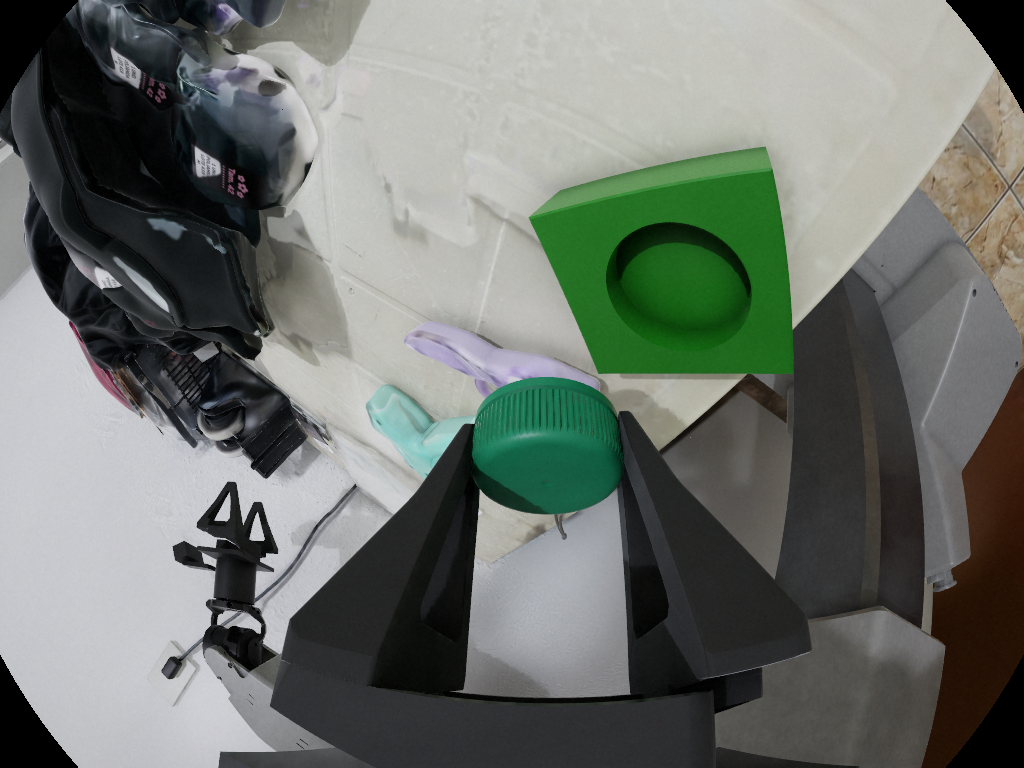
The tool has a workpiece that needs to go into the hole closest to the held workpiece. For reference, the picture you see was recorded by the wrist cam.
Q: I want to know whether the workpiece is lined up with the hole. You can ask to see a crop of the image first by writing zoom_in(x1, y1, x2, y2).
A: zoom_in(430, 120, 890, 580)
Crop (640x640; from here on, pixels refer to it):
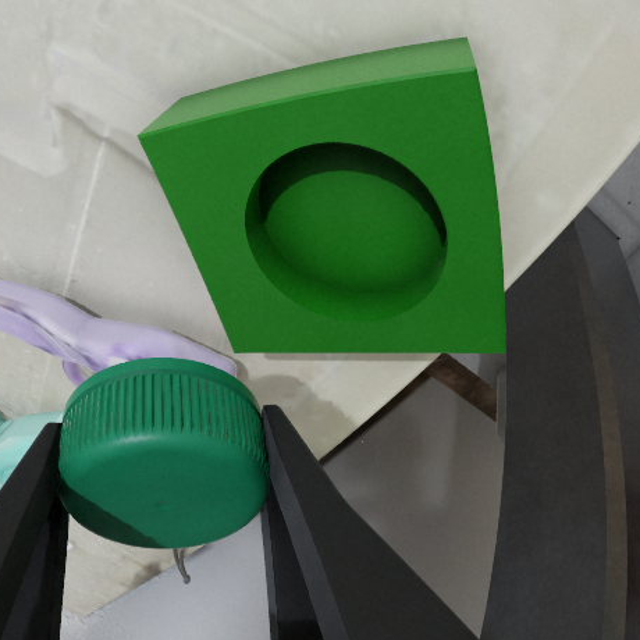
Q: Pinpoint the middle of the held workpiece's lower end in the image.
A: [162, 430]
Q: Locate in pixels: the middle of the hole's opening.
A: [343, 240]
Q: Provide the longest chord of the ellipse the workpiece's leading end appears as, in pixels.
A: 200 px
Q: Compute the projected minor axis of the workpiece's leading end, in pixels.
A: 127 px
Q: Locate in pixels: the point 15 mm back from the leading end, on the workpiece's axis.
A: [161, 488]
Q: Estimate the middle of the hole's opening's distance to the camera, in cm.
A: 12.3 cm
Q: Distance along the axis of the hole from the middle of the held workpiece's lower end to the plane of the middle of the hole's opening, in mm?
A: 41 mm
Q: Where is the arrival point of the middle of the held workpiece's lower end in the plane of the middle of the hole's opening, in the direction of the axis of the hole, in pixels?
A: [228, 310]
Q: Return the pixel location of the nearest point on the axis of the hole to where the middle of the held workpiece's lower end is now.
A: [297, 374]
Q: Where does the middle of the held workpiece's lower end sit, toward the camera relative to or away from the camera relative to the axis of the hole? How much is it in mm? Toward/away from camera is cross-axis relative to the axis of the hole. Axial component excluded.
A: away, 35 mm
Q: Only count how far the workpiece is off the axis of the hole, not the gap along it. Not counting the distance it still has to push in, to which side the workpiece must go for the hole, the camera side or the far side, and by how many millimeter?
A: To the camera side, 35 mm.
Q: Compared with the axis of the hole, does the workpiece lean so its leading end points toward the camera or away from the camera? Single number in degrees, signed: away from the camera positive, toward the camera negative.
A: 10
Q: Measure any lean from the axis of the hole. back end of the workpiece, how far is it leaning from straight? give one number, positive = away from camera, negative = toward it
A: -10°
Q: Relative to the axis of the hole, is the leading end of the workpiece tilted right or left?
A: left
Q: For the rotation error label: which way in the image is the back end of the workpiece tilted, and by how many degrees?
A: Right, 23°
